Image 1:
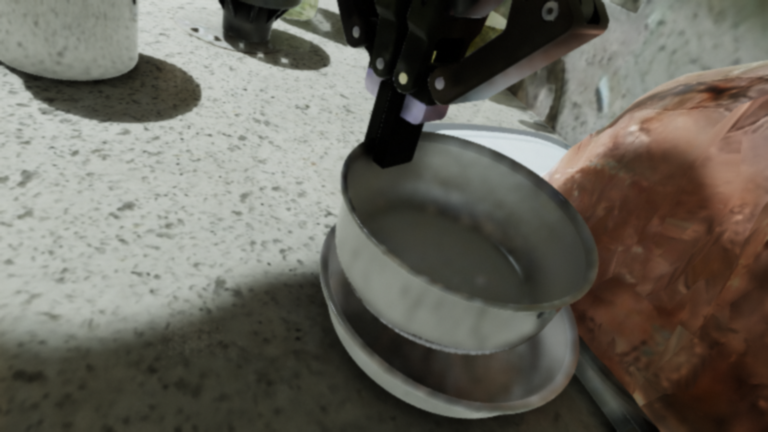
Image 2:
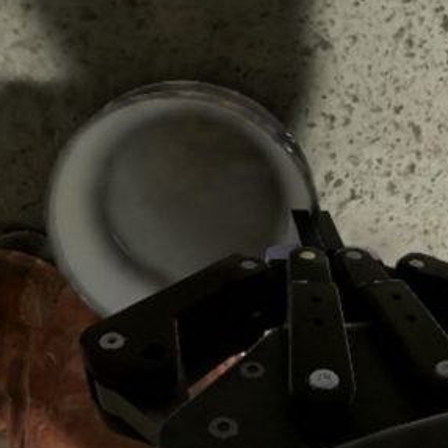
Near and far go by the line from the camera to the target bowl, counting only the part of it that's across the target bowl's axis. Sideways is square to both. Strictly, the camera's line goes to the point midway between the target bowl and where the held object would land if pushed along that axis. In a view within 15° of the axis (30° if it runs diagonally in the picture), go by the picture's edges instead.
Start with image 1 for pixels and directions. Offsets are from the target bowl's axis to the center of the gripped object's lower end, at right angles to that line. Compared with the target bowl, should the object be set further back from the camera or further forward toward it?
Further back
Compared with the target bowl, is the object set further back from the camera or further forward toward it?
Further forward
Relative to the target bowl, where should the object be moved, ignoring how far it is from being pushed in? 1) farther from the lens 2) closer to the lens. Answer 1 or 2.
1
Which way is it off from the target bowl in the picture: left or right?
Left
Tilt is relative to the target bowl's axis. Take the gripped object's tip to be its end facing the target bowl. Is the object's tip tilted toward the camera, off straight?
No.
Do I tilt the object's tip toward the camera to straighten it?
Yes.
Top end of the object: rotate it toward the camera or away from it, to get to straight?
Away
